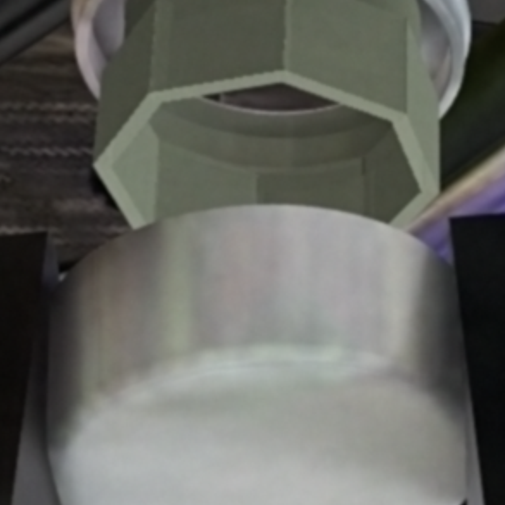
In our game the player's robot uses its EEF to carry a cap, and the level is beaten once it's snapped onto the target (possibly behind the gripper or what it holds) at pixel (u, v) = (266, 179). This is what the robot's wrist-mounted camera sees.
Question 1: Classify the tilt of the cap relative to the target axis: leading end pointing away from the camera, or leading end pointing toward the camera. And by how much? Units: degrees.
1 degree away
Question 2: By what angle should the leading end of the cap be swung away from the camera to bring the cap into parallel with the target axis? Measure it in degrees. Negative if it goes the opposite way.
-1
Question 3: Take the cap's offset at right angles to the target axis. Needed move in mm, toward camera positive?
-1.5 mm
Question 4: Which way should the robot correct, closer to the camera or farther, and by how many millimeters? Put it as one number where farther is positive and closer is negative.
+1.5 mm
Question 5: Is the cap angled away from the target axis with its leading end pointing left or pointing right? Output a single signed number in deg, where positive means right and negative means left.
-5
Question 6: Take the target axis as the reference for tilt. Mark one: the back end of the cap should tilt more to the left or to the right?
left
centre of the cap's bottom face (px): (257, 331)
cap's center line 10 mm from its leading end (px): (263, 439)
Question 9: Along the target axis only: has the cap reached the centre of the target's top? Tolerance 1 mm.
no
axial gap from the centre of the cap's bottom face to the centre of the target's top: 16.1 mm
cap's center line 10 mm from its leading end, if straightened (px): (251, 440)
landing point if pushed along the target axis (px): (265, 168)
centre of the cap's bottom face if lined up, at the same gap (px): (258, 341)
